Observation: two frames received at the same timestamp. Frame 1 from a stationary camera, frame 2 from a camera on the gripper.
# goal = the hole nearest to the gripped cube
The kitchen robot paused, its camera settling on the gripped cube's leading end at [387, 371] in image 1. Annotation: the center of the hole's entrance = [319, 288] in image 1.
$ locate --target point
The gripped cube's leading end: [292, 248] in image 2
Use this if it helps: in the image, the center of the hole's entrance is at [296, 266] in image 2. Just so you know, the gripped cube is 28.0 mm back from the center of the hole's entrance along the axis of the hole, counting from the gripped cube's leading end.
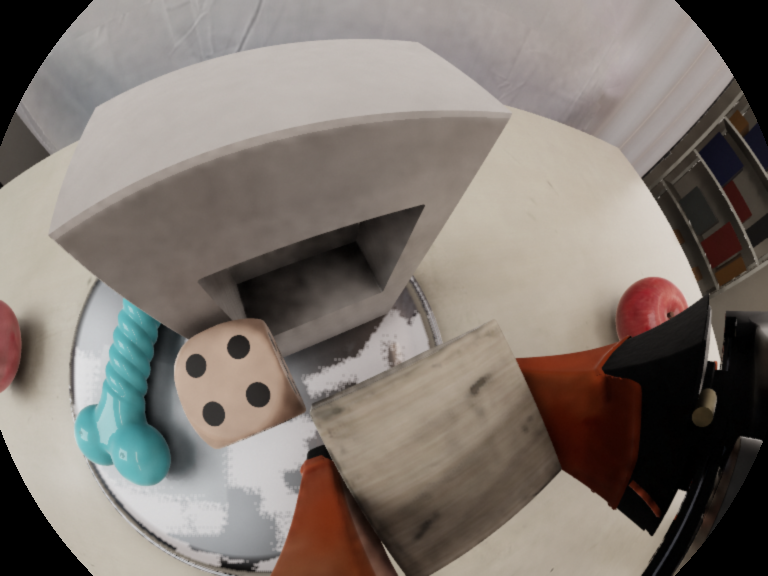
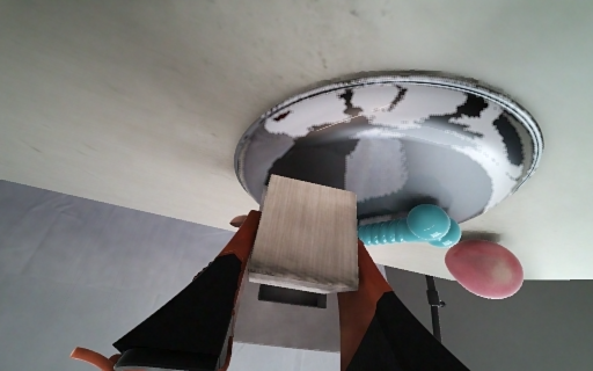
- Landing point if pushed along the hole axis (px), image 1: [345, 288]
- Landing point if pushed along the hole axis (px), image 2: [287, 254]
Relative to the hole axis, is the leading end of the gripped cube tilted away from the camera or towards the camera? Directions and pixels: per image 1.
Towards
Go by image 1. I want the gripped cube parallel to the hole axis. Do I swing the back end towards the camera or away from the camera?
Towards
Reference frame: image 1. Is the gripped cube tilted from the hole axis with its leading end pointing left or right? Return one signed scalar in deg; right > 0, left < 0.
1
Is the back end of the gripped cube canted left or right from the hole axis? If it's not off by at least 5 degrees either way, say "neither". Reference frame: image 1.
neither
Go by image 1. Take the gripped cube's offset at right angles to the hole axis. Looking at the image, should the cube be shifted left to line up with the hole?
Yes
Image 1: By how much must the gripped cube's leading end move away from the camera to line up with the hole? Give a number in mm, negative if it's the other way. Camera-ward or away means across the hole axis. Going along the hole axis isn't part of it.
-9.6
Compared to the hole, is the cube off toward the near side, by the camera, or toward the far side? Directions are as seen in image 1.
Toward the far side, 9.6 mm.
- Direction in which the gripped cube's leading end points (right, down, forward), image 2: [-0.19, 0.49, 0.85]
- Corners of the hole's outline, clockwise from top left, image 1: [196, 280], [426, 203], [382, 291], [255, 343]
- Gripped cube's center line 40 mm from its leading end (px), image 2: [306, 230]
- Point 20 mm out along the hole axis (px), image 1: [350, 354]
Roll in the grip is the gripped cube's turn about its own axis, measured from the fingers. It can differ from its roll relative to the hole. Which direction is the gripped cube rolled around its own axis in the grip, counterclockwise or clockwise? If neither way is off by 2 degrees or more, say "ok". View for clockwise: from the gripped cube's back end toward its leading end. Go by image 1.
ok
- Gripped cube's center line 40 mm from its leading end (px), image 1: [444, 484]
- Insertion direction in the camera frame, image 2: [-0.18, 0.45, 0.88]
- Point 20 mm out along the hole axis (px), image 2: [301, 263]
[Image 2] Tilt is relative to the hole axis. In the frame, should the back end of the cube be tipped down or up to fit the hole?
down
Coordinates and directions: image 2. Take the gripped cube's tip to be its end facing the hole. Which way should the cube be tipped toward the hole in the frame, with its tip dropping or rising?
rising
